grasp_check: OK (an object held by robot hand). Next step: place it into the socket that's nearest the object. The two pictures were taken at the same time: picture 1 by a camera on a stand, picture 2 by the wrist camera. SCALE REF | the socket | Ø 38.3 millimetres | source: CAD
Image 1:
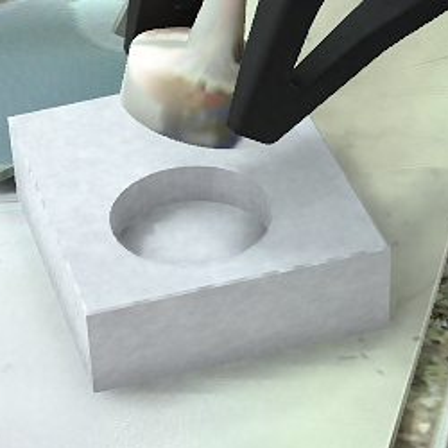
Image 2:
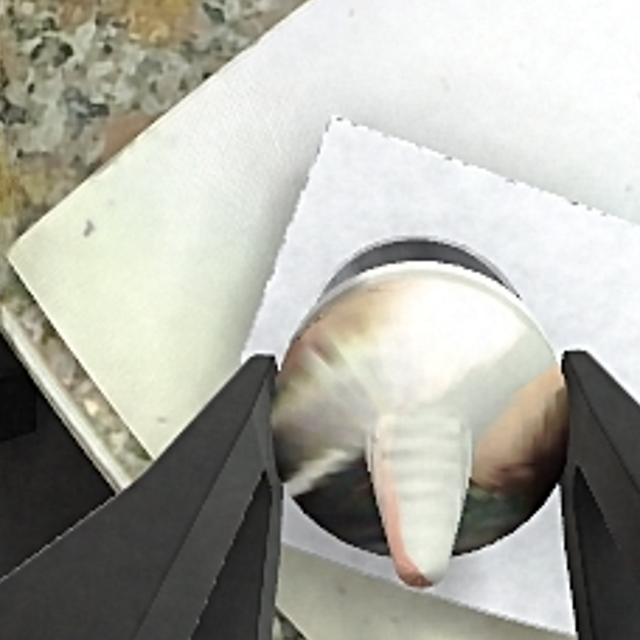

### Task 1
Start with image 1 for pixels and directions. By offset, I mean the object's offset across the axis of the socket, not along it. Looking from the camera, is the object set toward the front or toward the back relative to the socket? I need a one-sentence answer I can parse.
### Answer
It is set toward the back.

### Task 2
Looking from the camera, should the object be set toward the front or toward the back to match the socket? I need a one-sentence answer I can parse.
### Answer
It should be set toward the front.

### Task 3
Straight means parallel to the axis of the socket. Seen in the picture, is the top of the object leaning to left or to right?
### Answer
right

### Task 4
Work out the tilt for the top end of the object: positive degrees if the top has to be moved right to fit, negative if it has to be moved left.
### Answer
-15°

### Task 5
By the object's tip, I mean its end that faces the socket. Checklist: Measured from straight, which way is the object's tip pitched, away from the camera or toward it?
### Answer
The tip is pitched 10° toward the camera.

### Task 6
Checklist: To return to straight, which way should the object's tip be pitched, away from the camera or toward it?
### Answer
The tip should be pitched 10° away from the camera.

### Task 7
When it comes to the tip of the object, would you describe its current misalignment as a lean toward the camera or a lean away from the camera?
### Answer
Toward

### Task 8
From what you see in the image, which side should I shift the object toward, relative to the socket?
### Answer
The left

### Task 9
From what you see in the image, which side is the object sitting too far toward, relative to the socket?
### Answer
The right

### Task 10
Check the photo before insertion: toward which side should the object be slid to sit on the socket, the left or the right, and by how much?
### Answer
The left, 3.2 mm
